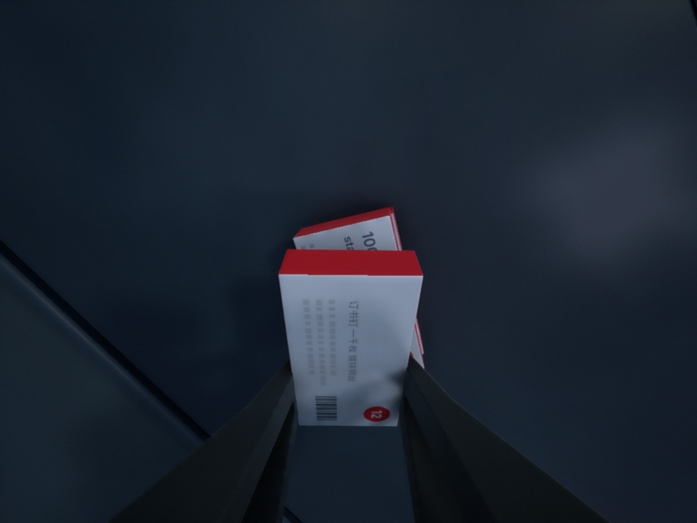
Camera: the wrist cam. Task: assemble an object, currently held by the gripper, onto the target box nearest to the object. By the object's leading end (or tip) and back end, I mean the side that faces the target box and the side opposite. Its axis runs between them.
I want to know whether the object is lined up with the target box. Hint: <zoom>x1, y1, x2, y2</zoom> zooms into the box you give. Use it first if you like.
<zoom>200, 130, 550, 480</zoom>
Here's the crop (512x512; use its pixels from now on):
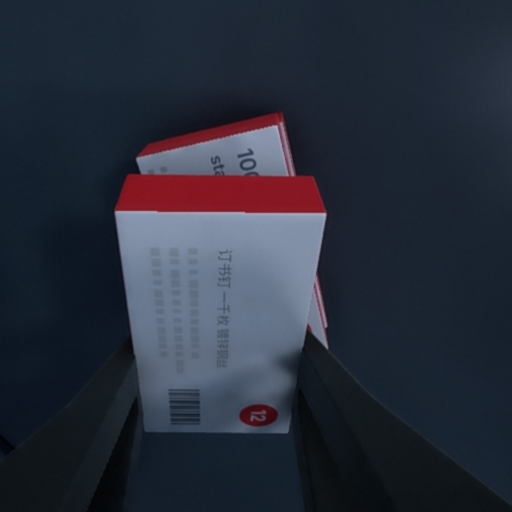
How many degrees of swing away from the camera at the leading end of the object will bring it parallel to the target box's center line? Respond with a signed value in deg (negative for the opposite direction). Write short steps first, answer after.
If it were straight, the object would be seen about 36° from end-on
It's seen about 46° from end-on
Its back end leans 46 - 36 = 10° away from the camera, so its leading end points towards the camera
Final answer: 10
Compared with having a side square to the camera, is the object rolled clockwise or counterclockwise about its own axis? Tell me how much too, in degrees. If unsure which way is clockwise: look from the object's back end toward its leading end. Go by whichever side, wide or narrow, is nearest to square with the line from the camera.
Clockwise, 1°
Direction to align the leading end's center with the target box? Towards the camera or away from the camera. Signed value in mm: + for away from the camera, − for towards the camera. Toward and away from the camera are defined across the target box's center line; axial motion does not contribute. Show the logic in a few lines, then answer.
Leading end at [218, 299], target box at [238, 261]
Gap along the axis ≈ 16.3 mm
Pushed straight on, it lands at [225, 262]
Its miss has a component of 4.0 px away from the camera
Scale that way ≈ 3.24 px/mm
Offset = 4.0 / 3.24 = 1.2 mm
Final answer: -1.2
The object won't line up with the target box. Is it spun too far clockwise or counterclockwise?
It's spun 17° too far clockwise.
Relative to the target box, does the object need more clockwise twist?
No.
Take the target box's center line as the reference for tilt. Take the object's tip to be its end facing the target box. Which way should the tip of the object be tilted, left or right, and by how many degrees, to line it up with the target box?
Right, 8 degrees
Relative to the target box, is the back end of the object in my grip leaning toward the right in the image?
Yes
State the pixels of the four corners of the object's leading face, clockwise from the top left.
[126, 172], [313, 175], [282, 387], [150, 386]
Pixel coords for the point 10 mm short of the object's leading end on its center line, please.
[218, 333]
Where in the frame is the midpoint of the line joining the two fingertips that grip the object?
[217, 345]
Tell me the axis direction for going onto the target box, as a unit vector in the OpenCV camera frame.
[0.12, -0.37, 0.92]
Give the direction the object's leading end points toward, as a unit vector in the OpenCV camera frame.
[0.00, -0.53, 0.85]
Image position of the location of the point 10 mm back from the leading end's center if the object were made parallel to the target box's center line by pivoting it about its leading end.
[212, 326]
